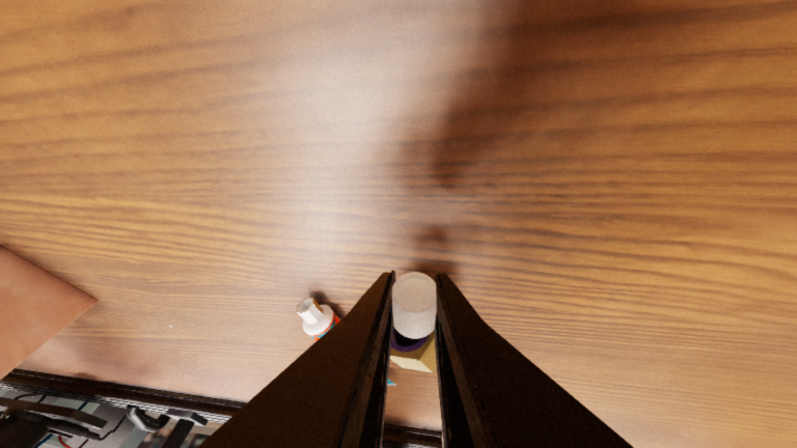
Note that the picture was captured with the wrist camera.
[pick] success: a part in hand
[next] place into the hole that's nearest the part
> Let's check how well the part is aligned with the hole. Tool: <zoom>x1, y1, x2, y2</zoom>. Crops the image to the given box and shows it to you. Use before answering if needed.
<zoom>360, 250, 490, 380</zoom>
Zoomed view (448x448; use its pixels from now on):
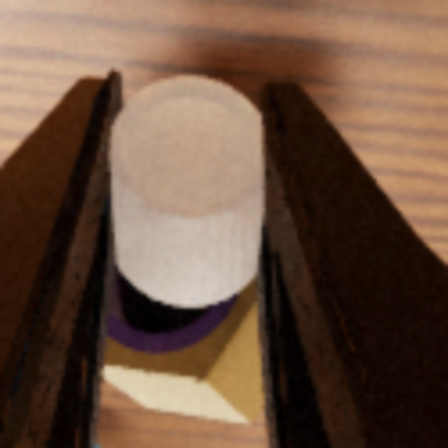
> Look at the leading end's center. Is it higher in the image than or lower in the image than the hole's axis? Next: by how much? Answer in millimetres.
Lower, 3.8 mm
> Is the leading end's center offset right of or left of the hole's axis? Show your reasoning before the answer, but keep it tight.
Leading end at (187, 225), hole at (160, 257)
Gap along the axis ≈ 20.1 mm
Pushed straight in, it lands at (227, 281)
Its miss has a component of 65.5 px right
Scale that way ≈ 7.48 px/mm
Offset = 65.5 / 7.48 = 8.8 mm
Answer: Right
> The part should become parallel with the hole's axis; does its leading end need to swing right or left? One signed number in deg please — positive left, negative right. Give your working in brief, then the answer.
Leading end at (187, 225)
10 mm back along its center line: (188, 180)
If it were straight, that would be at (162, 190)
The difference has a component of 25.9 px right
At about 9.54 px/mm, that's 25.9 / 9.54 = 2.7 mm
Its back end leans asin(2.7 / 10) = 16° that way, so its leading end points left
Answer: -16
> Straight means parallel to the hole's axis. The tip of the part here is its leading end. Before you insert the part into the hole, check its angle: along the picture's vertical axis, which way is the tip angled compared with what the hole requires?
Down
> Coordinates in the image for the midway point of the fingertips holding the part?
(185, 122)
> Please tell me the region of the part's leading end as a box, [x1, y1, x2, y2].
[106, 152, 269, 309]
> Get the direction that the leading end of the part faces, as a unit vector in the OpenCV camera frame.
[0.03, 0.72, 0.69]
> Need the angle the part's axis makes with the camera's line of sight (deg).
26°
